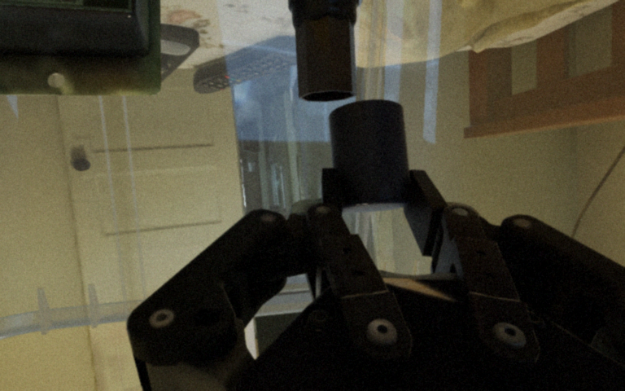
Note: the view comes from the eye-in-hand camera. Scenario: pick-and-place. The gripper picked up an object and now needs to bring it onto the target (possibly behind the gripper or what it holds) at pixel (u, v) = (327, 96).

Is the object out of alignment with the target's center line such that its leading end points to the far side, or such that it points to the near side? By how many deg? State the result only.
Far side, 13 deg

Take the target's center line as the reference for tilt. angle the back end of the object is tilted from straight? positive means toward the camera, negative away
+13°

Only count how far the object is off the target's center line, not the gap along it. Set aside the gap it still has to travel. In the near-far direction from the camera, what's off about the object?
It's too near the camera.

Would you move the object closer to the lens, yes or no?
No

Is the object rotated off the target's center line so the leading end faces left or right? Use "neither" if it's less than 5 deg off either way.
neither

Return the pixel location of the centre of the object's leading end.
(365, 114)

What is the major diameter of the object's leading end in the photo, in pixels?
75 px

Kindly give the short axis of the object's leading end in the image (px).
27 px

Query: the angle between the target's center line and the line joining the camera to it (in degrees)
79 deg

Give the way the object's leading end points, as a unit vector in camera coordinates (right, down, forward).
[-0.06, -0.99, 0.16]

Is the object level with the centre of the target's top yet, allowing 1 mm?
No

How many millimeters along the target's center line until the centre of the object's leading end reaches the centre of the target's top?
11.5 mm

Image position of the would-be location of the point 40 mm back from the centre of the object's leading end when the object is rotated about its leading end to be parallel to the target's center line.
(369, 200)

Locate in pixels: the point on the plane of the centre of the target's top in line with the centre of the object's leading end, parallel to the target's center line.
(364, 89)
